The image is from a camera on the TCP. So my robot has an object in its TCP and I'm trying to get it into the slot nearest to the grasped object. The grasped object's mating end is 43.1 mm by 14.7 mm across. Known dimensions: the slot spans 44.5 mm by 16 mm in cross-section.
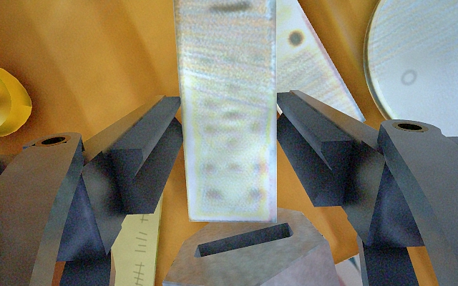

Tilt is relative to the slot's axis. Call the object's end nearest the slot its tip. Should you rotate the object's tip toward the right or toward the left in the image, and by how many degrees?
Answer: Toward the right, 12°
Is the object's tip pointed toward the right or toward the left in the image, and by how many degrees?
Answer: Toward the left, 12°
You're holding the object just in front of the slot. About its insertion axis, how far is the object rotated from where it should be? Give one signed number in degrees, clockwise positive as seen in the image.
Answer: +4°
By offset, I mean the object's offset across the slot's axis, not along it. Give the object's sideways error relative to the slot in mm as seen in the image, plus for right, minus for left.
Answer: -1.9 mm
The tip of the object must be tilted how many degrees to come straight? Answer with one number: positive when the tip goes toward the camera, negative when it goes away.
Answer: +8°
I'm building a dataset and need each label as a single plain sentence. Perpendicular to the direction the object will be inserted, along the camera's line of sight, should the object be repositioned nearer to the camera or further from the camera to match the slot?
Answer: It should be repositioned nearer to the camera.
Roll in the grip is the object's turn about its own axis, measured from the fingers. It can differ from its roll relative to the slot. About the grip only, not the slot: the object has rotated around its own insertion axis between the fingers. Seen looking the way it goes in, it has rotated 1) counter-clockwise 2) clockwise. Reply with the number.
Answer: 2
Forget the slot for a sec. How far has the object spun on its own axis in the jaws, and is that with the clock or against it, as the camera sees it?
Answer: 6 degrees with the clock
